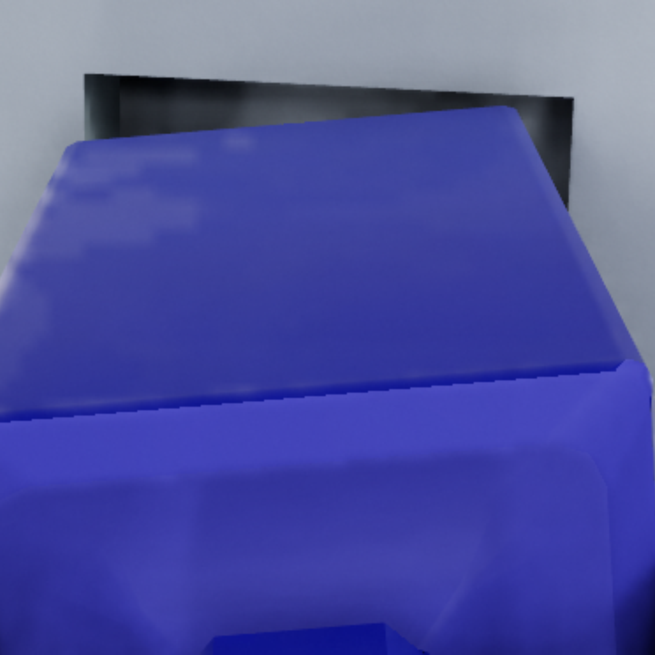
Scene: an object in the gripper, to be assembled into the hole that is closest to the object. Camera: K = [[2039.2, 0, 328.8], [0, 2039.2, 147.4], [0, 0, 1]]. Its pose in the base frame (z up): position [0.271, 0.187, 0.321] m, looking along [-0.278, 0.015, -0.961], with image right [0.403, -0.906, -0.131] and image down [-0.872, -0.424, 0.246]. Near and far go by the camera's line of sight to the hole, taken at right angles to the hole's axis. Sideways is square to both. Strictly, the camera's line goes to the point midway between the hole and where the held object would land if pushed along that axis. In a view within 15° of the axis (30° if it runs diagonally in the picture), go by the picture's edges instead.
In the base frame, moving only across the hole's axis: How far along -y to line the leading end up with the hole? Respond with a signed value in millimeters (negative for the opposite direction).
0.2
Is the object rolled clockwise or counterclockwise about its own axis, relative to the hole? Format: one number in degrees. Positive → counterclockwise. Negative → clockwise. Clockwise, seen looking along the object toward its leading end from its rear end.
6
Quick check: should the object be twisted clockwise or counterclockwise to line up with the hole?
clockwise
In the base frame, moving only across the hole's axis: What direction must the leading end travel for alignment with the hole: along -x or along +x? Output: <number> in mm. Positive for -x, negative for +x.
0.0
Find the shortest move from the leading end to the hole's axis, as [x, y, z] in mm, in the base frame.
[0.0, -0.2, 0.0]
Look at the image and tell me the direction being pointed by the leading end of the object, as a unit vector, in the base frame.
[-0.08, 0.12, -0.99]
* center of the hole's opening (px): [320, 319]
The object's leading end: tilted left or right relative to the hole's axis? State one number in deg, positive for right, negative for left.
-7
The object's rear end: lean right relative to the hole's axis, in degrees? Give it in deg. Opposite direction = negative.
7
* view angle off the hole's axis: 21°
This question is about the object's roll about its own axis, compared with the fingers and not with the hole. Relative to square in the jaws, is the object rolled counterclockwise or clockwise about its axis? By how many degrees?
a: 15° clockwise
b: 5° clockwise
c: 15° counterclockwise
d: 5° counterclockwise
d
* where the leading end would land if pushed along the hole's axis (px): [318, 318]
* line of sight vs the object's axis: 18°
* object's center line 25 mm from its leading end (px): [311, 428]
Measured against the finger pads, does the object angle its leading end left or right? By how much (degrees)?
1° left
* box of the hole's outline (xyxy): [81, 71, 575, 559]
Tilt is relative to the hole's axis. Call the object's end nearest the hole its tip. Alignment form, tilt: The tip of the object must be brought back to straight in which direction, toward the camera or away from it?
The tip must be brought back 4° toward the camera.
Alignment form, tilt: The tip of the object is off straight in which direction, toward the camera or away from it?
The tip is off straight by 4° away from the camera.
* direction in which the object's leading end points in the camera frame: [-0.01, -0.22, 0.98]
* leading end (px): [310, 339]
